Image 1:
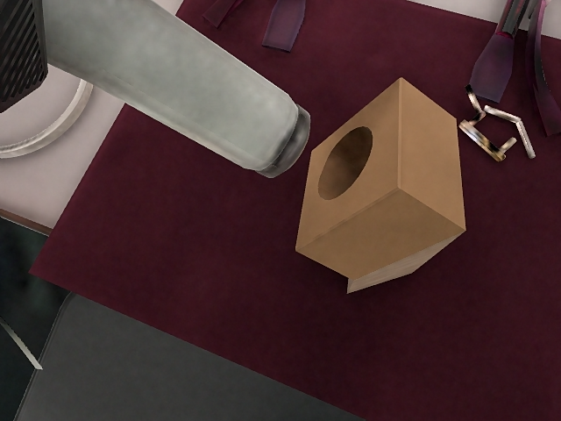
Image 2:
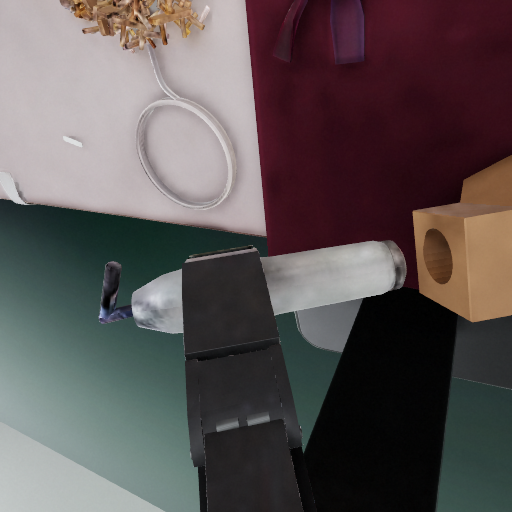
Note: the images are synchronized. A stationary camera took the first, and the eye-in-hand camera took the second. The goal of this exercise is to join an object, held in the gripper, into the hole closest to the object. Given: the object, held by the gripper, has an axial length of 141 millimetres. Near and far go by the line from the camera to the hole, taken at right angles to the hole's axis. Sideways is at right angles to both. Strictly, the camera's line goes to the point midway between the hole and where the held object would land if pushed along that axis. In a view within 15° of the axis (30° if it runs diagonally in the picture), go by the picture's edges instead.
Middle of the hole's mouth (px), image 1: [343, 163]
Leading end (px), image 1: [293, 148]
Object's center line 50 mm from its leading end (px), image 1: [142, 54]
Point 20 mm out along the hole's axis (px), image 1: [292, 130]
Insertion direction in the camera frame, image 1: [0.82, 0.44, 0.38]
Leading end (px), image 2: [398, 263]
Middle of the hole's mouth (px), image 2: [436, 256]
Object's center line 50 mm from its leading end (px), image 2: [294, 281]
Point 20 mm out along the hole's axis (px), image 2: [394, 263]
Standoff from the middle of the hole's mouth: 16.1 mm
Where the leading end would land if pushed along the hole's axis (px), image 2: [431, 257]
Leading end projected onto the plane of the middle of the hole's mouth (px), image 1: [333, 173]

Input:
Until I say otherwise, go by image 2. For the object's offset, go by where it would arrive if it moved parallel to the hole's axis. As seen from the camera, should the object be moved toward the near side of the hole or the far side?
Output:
near

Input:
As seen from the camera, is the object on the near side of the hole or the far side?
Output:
far

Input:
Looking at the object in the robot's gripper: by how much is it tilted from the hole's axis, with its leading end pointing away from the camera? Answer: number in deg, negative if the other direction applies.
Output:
1

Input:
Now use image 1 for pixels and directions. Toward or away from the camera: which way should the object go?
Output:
Toward the camera
